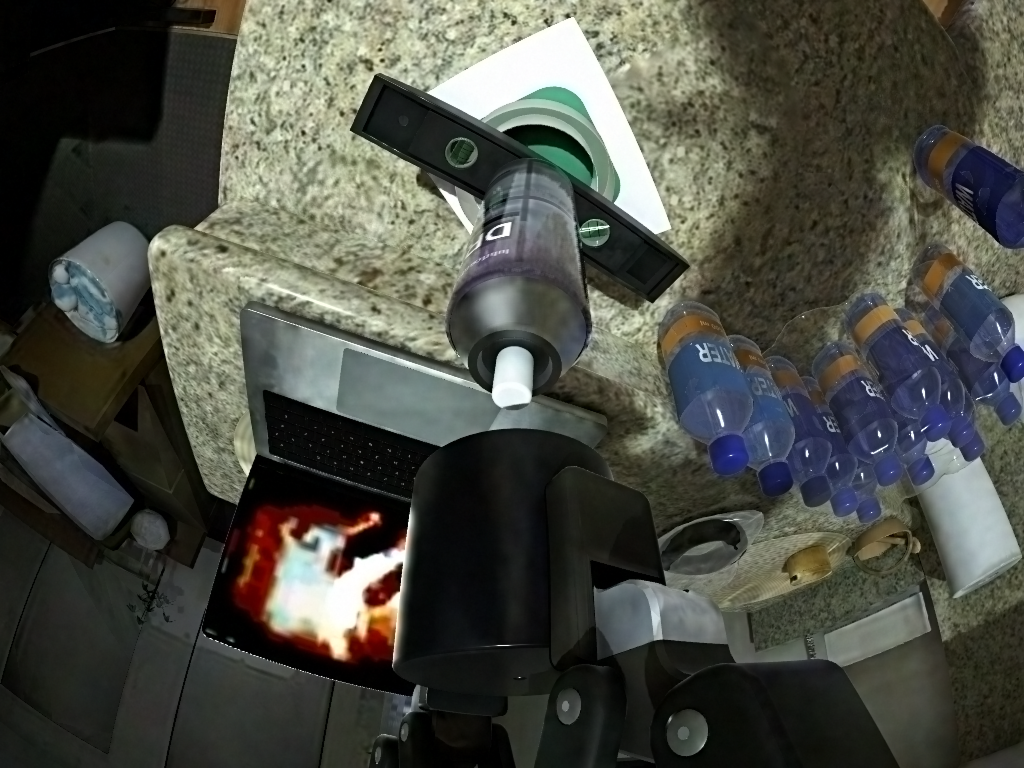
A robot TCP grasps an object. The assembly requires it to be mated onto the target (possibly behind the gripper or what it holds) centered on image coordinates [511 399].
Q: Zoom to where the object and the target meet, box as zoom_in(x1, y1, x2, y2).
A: zoom_in(350, 320, 670, 640)
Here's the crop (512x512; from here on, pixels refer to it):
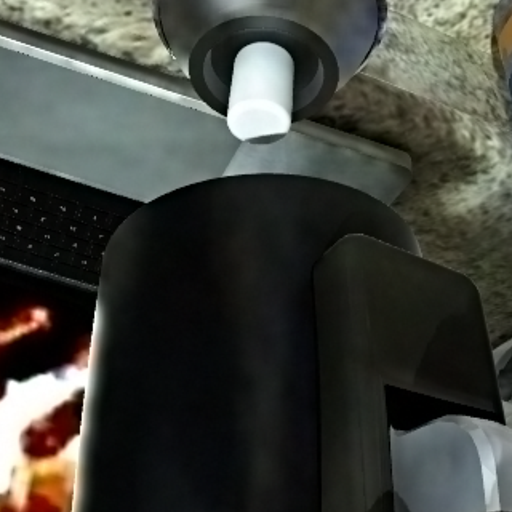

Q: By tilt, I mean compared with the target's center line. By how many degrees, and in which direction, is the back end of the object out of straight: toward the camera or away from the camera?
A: 5°, toward the camera

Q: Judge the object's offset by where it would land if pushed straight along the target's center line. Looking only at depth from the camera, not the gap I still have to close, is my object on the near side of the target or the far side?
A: It's on the far side.

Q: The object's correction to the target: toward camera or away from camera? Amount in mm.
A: Toward camera, 3.0 mm.

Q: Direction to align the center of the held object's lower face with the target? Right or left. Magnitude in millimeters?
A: 2.9 mm left

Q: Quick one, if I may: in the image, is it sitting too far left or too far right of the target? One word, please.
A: right

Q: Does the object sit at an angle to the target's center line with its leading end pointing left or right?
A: left

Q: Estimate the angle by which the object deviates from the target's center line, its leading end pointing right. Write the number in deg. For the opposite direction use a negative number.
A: -5
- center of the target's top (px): (258, 127)
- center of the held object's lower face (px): (262, 282)
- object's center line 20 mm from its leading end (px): (266, 393)
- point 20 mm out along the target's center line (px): (250, 216)
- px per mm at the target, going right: 5.4
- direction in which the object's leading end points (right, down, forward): [-0.03, -0.65, 0.76]

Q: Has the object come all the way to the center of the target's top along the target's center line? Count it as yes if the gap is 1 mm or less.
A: no
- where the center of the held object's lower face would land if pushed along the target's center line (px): (272, 139)
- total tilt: 7°
